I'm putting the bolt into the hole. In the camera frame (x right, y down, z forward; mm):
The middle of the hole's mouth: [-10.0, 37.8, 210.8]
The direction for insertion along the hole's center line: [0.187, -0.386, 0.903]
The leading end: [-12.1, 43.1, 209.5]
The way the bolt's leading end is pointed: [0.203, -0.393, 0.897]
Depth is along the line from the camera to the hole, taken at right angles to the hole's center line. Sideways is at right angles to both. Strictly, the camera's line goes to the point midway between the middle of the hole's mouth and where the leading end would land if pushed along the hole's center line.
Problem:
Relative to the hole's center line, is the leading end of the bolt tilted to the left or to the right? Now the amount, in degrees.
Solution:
Right, 1°
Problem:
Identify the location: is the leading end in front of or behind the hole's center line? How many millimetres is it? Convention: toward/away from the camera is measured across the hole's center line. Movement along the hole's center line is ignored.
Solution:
Behind, 4.6 mm
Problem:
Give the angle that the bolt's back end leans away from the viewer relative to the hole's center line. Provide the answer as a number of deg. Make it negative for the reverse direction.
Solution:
1
